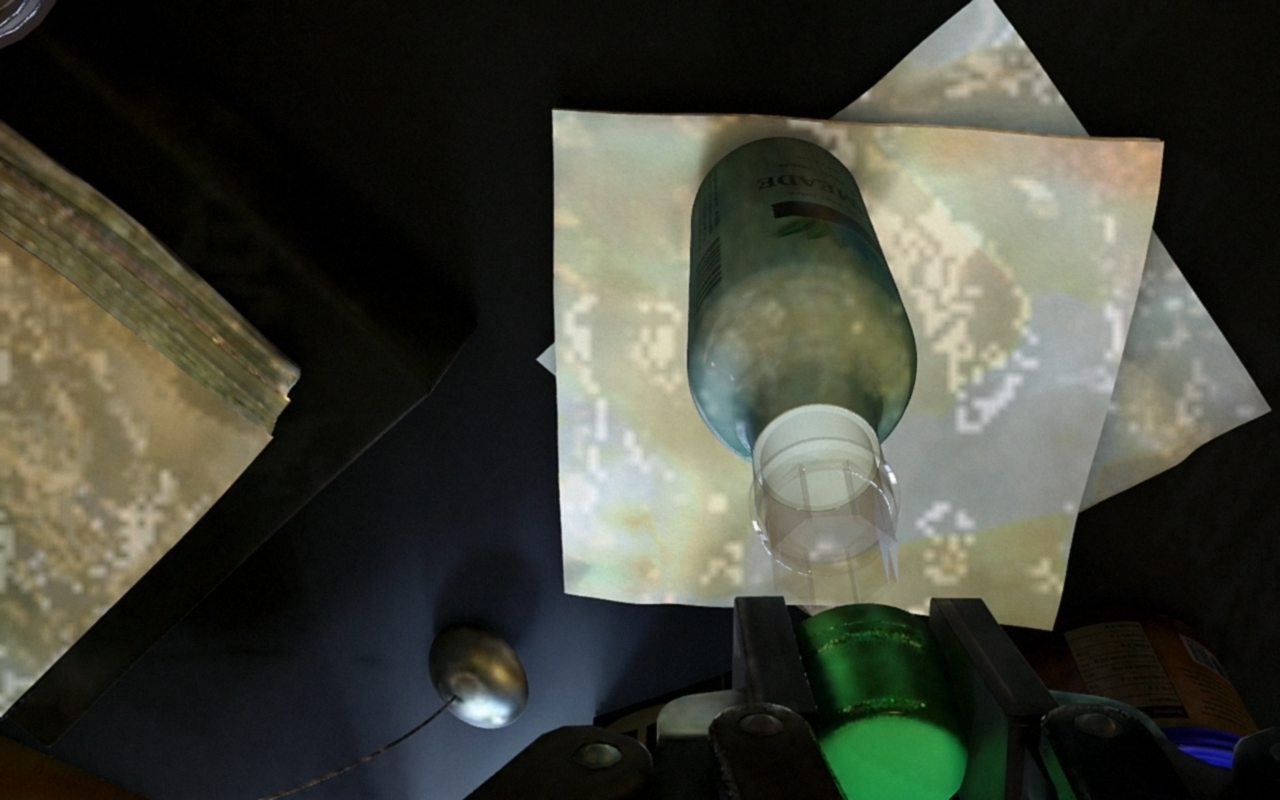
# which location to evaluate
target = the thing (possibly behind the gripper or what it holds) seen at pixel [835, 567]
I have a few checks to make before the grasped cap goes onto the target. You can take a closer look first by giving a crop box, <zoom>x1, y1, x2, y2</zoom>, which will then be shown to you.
<zoom>640, 340, 1100, 800</zoom>
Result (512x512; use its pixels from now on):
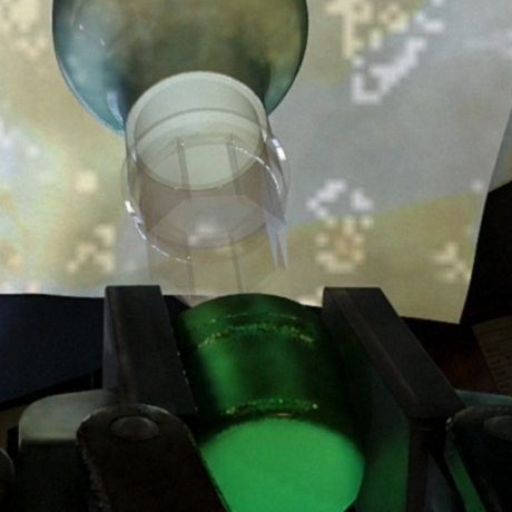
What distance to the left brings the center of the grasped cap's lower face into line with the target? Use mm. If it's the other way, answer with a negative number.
0.5
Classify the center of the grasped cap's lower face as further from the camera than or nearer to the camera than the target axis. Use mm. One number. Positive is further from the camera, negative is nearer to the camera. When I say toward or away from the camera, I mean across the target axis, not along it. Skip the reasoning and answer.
7.6
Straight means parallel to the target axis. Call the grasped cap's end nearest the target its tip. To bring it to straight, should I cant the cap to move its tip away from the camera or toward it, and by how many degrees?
Tip away from the camera, 4°
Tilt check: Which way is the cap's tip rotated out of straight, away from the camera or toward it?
The tip is rotated 4° toward the camera.
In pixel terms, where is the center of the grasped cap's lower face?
(239, 360)
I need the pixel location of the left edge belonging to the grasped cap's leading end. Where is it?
(146, 376)
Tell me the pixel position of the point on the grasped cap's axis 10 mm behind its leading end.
(254, 419)
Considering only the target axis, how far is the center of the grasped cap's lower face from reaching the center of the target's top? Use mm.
13.7 mm
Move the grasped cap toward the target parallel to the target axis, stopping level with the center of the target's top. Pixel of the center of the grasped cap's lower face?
(228, 293)
